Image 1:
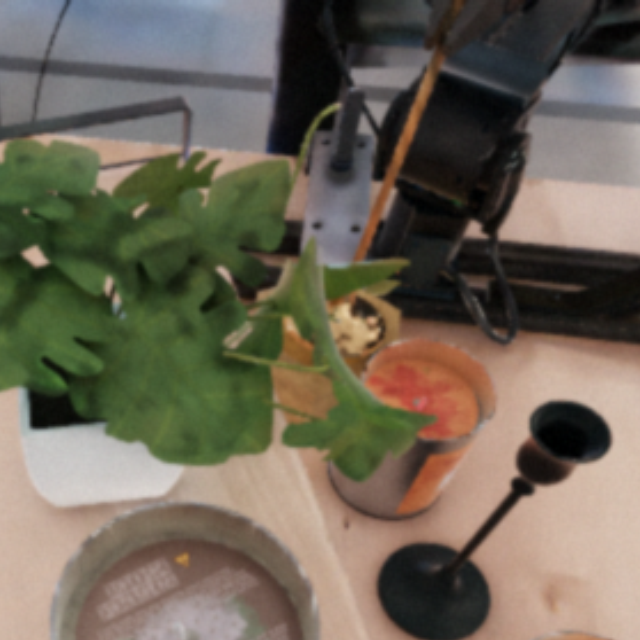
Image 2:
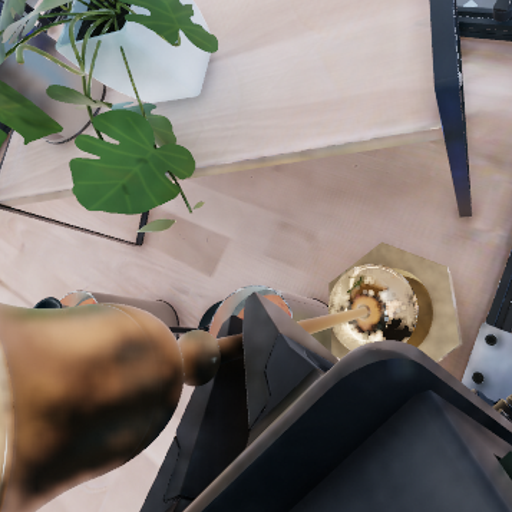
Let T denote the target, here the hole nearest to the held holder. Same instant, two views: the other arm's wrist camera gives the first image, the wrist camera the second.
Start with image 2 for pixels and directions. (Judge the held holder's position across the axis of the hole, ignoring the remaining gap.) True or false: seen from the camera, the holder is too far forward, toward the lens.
False
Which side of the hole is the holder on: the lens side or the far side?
the far side
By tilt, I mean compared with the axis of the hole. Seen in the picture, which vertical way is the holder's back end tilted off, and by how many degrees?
Down, 6°
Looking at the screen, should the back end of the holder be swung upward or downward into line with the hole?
upward
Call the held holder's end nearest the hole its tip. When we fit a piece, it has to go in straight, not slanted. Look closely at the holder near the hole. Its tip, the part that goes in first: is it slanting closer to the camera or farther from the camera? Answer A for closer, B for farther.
B
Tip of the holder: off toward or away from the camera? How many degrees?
Away, 8°
